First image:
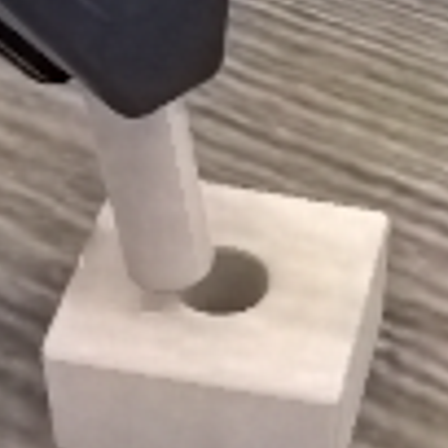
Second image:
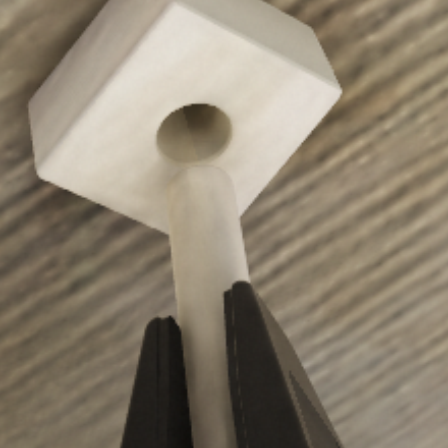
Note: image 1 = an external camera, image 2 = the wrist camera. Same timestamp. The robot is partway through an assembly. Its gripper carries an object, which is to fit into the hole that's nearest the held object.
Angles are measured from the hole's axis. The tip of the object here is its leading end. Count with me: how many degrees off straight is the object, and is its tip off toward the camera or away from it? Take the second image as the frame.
5 degrees, toward the camera.
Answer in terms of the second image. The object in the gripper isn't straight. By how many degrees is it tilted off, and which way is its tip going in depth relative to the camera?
5°, tip toward the camera
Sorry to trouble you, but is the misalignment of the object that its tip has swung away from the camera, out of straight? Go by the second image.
No
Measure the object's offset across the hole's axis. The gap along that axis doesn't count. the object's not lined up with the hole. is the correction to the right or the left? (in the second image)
to the right
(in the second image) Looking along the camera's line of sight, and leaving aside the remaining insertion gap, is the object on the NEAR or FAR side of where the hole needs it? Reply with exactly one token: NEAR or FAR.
FAR
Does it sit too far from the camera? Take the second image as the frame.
Yes.
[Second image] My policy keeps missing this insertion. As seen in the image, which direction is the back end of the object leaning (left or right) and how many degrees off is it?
Left, 6 degrees
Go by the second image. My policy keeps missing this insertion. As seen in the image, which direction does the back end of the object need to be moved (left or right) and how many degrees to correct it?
Right, 6 degrees
